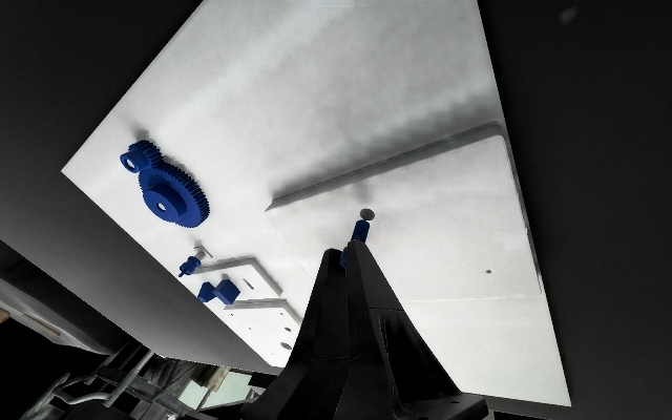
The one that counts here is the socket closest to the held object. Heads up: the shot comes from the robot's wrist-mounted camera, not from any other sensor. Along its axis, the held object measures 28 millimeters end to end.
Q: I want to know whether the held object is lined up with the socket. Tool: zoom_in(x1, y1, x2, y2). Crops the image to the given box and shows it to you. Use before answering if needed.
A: zoom_in(310, 140, 420, 250)
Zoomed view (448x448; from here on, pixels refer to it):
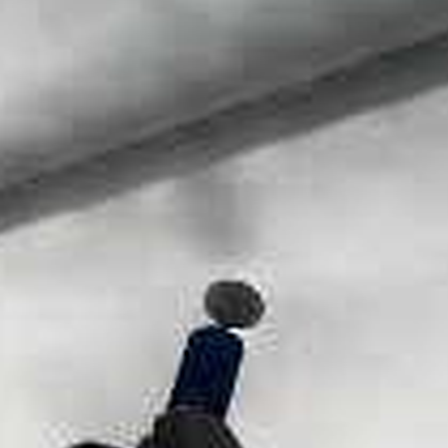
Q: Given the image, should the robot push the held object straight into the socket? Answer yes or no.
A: No. Tilt the held object's rear end 4° left and 9° towards the camera, pivoting on its leading end. Then push it straight in.
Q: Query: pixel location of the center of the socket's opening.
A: (233, 305)
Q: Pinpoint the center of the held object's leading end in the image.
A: (216, 342)
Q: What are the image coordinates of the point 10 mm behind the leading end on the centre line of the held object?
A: (200, 397)
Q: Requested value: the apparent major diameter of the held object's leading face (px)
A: 57 px
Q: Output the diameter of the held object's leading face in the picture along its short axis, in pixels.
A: 35 px
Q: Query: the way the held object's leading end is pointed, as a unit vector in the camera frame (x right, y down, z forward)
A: [0.28, -0.72, 0.64]
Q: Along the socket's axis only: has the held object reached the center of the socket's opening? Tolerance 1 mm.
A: No
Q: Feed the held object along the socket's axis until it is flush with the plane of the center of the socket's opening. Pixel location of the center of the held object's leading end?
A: (231, 304)
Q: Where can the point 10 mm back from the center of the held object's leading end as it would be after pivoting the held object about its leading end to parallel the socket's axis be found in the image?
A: (198, 388)
